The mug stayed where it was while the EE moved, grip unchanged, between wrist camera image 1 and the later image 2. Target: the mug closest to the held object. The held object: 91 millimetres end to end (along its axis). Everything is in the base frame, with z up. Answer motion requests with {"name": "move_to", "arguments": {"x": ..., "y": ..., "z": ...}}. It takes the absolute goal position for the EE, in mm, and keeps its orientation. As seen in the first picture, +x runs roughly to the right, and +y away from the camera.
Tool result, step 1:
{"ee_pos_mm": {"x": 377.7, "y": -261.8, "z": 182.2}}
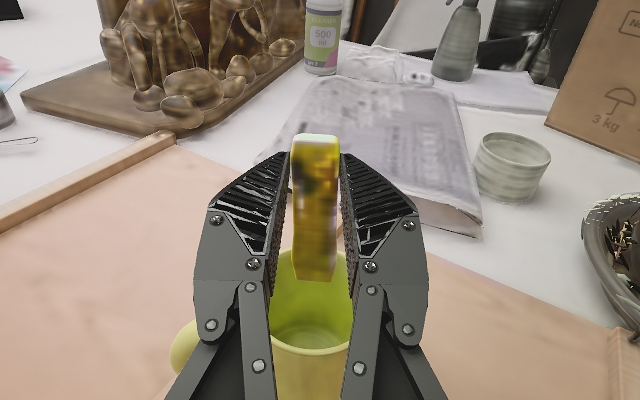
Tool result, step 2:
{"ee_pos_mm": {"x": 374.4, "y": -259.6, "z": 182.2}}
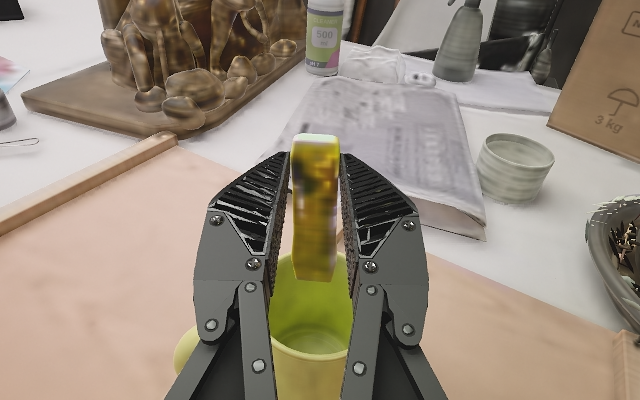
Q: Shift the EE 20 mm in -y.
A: {"name": "move_to", "arguments": {"x": 374.4, "y": -279.6, "z": 182.2}}
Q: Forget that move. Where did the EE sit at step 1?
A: {"x": 377.7, "y": -261.8, "z": 182.2}
